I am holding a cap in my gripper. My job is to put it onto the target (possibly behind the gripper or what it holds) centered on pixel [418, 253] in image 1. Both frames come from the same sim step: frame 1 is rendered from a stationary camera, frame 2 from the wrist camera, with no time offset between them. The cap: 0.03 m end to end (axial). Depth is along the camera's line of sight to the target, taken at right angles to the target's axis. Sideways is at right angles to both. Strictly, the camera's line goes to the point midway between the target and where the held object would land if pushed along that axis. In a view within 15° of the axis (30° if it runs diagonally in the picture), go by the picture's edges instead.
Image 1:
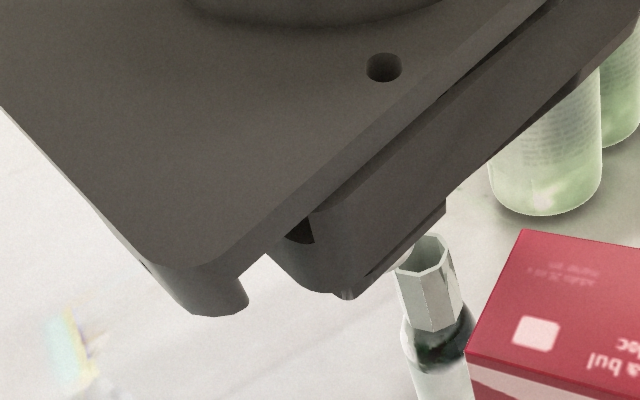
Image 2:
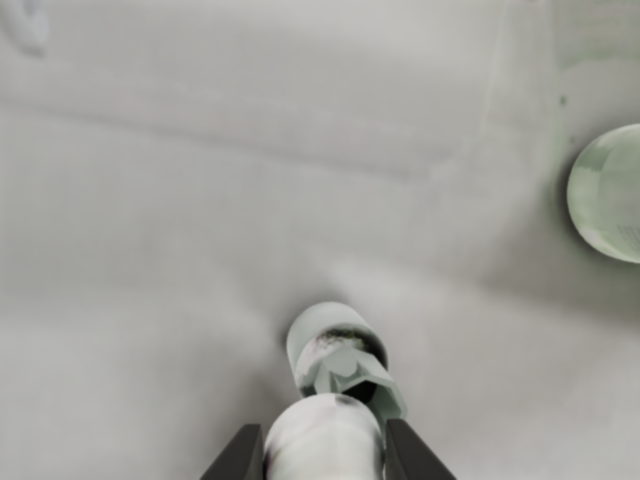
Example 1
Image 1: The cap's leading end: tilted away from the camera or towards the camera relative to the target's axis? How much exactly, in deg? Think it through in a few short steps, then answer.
Leading end at (378,240)
10 mm back along its center line: (368,215)
If it were straight, that would be at (369,212)
The difference has a component of 3.3 px towards the camera
At about 2.69 px/mm, that's 3.3 / 2.69 = 1.2 mm
Its rear end leans asin(1.2 / 10) = 7° that way, so its leading end points away from the camera
=> 7° away
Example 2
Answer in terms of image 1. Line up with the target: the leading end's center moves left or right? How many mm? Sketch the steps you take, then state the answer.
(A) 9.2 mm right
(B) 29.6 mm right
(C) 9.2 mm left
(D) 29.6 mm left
Leading end at (378,240), target at (418,253)
Gap along the axis ≈ 14.1 mm
Pushed straight on, it lands at (389,278)
Its miss has a component of 34.4 px left
Scale that way ≈ 3.75 px/mm
Offset = 34.4 / 3.75 = 9.2 mm
=> A
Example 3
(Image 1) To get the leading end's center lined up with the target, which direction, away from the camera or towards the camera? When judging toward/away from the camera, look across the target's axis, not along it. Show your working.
Image 1: leading end at (378,240), target at (418,253)
Image 2: leading end at (322,445), target at (367,414)
Let g be the gap along the axis, d the offset away from image 1's camera, and s the offset to the right in image 1
s ≈ -9.2 mm
In image 1 it looks 5.4 mm out along the axis: 0.71 g + 0.7 d + 0.02 s = 5.4
In image 2 it looks -10.0 mm across the axis (right is positive): 0.86 d + 0.51 s = -10.0
Solving: g = 13.9 mm, d = -6.2 mm
=> Away
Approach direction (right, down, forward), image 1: [0.26, 0.74, 0.62]
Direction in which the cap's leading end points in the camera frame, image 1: [0.28, 0.65, 0.71]
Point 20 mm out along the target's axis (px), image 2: (388,452)
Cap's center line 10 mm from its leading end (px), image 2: (324,473)
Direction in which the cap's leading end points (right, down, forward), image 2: [-0.02, -0.16, 0.99]
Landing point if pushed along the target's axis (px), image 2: (314,419)
